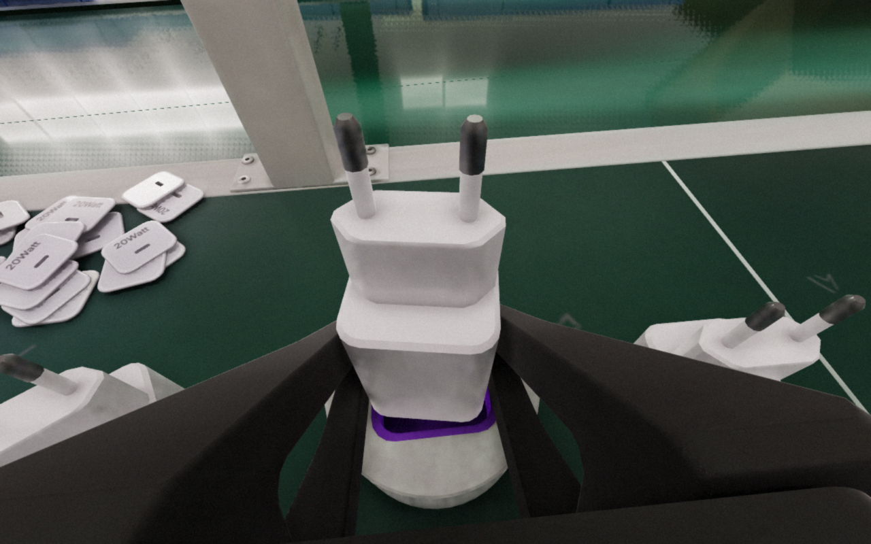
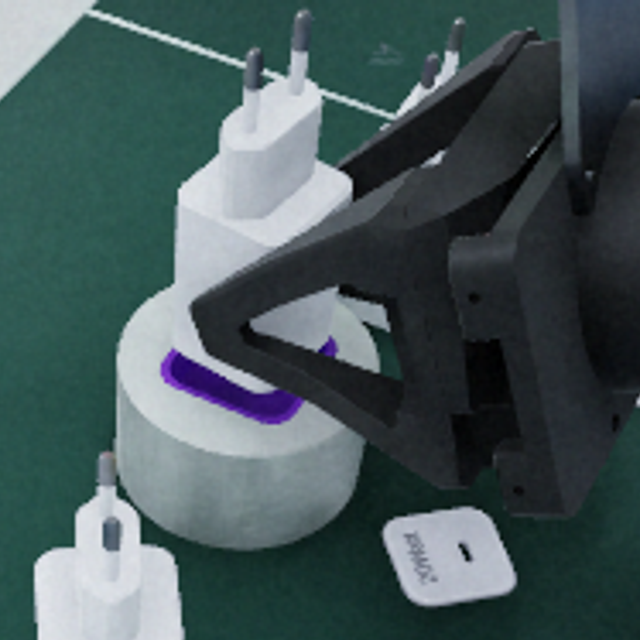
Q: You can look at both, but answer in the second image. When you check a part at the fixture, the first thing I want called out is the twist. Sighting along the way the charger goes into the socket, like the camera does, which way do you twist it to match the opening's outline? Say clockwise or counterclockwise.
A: counterclockwise

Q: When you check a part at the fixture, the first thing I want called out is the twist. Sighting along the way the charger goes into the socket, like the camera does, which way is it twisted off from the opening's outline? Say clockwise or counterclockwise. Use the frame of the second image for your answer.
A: clockwise

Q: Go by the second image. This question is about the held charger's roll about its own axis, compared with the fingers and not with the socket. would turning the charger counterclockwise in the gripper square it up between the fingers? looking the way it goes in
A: yes

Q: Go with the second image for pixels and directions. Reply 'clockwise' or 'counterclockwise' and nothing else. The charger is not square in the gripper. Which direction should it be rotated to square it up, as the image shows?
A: counterclockwise

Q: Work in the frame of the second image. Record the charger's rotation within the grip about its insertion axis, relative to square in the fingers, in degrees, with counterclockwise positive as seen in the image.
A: -9°
